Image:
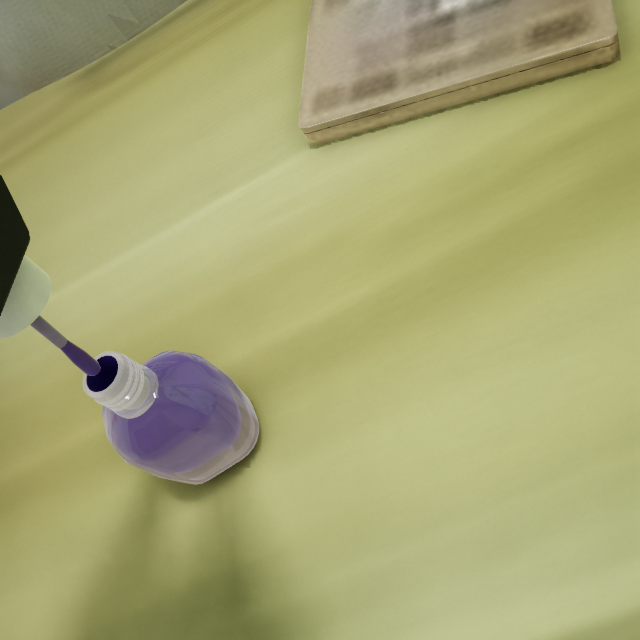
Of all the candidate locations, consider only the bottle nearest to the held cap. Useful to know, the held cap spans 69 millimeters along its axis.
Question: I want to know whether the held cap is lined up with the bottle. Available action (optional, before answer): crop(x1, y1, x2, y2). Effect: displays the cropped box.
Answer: crop(0, 260, 190, 450)
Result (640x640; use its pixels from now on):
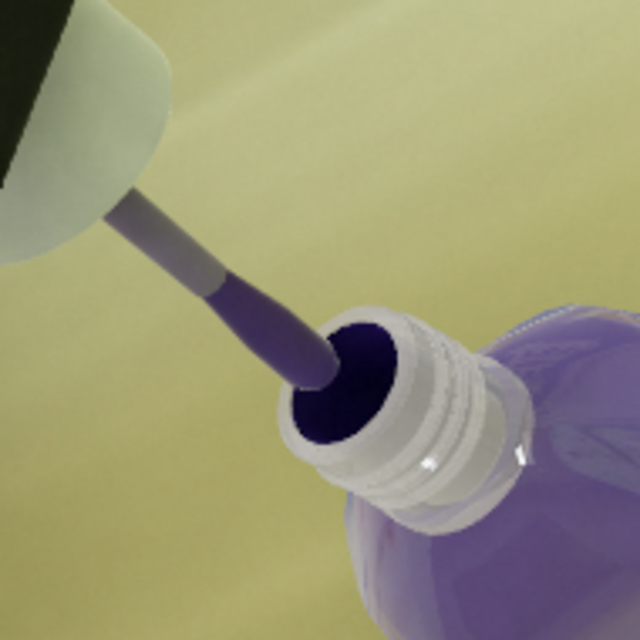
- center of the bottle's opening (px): (342, 381)
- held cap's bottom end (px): (321, 373)
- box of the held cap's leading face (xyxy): [296, 348, 345, 398]
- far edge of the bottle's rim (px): (304, 360)
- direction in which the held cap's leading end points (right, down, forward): [0.34, 0.55, 0.76]
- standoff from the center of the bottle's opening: 2.1 mm
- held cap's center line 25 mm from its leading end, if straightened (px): (47, 218)
